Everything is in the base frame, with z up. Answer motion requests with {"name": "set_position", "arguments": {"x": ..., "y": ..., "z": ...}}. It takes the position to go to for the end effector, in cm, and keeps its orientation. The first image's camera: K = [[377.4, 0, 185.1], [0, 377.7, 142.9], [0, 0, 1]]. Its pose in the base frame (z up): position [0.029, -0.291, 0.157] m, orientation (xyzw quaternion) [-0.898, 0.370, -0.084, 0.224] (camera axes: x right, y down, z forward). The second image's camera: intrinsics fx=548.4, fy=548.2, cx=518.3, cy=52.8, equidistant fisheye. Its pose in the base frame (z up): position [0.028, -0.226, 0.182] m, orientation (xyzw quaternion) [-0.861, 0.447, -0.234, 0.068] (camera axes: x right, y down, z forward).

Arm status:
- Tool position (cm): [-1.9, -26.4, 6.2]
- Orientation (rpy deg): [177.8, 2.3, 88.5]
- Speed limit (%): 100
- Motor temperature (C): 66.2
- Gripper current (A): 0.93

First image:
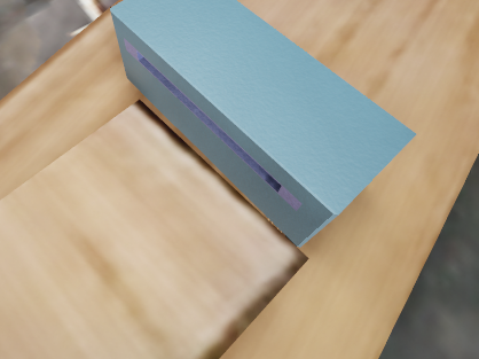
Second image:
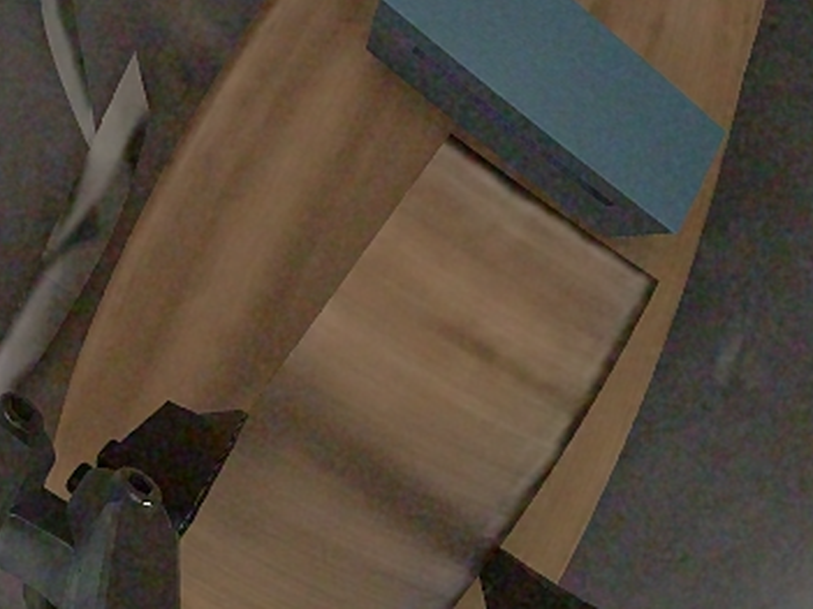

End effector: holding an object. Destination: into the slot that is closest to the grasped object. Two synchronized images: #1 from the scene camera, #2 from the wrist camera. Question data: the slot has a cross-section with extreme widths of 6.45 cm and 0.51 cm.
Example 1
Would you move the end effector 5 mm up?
{"name": "set_position", "arguments": {"x": -1.9, "y": -26.4, "z": 6.7}}
